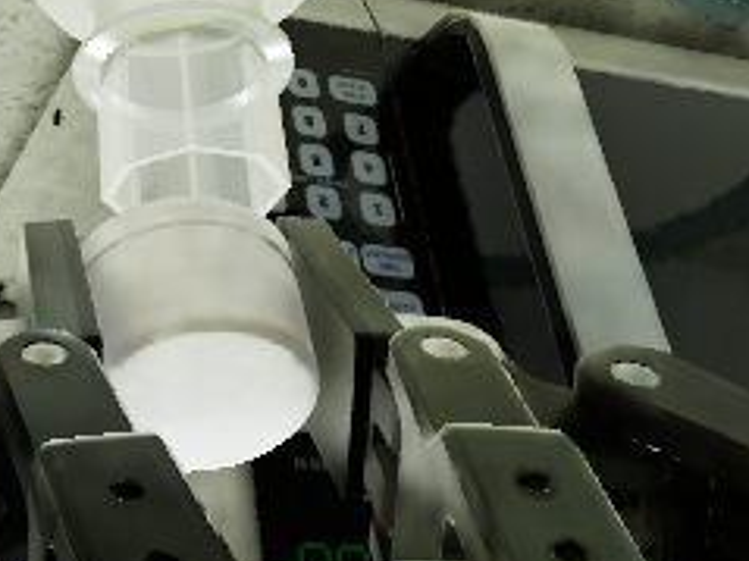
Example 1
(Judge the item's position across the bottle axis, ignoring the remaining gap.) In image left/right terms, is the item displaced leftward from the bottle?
Yes
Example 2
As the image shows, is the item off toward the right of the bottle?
No
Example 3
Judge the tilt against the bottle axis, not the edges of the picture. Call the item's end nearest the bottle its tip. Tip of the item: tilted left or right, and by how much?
Left by 4°
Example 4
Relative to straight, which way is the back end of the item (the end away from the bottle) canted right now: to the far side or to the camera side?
Camera side
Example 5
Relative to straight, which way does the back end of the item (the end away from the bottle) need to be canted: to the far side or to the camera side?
Far side
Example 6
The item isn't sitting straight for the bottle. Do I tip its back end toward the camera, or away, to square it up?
Away
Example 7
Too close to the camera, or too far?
Too far.
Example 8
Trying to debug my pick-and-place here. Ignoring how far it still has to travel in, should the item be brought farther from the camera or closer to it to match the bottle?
Closer
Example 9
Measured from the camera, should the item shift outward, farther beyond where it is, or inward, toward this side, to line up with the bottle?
Inward
